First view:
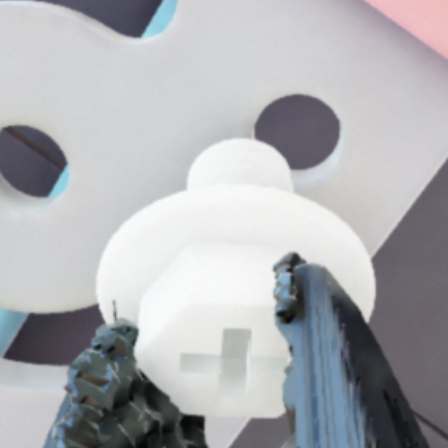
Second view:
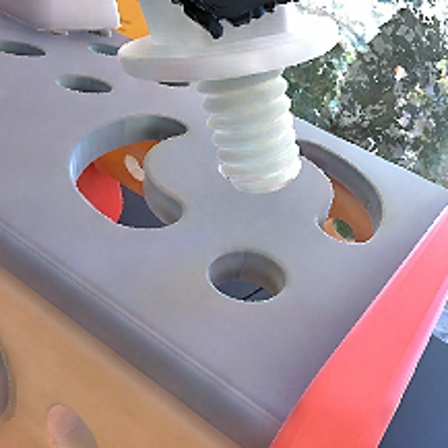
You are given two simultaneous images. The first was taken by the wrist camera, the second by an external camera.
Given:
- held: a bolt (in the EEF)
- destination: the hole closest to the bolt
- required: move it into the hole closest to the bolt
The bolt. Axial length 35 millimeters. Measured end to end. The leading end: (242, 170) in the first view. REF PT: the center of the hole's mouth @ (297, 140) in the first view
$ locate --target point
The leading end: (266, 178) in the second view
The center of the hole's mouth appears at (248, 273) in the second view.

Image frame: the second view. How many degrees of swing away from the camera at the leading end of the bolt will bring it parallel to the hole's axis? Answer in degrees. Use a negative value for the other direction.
-3
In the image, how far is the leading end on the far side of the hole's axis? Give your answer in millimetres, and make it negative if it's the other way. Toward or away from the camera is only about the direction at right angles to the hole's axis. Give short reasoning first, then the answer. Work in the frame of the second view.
The second view: leading end at (266, 178), hole at (248, 273)
The first view: leading end at (242, 170), hole at (297, 140)
Let g be the gap along the axis, d the offset away from the second view's camera, and s the offset to the right in the second view
s ≈ -0.4 mm
In the second view it looks 19.2 mm out along the axis: 0.77 g + 0.64 d = 19.2
In the first view it looks -8.1 mm across the axis (right is positive): -1.0 d + 0.04 s = -8.1
Solving: g = 18.2 mm, d = 8.1 mm
So: 8.1
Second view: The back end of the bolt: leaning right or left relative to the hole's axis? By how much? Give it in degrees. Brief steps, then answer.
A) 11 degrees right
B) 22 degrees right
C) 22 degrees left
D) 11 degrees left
Leading end at (266, 178)
20 mm back along its center line: (242, 71)
If it were straight, that would be at (288, 74)
The difference has a component of 46.5 px left
At about 6.18 px/mm, that's 46.5 / 6.18 = 7.5 mm
Its back end leans asin(7.5 / 20) = 22° that way, so its leading end points right
So: C
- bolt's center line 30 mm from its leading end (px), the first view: (237, 327)
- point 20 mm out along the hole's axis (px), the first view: (297, 173)
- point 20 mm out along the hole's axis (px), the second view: (266, 189)
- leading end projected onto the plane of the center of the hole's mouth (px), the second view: (251, 250)
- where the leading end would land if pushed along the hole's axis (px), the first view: (249, 141)
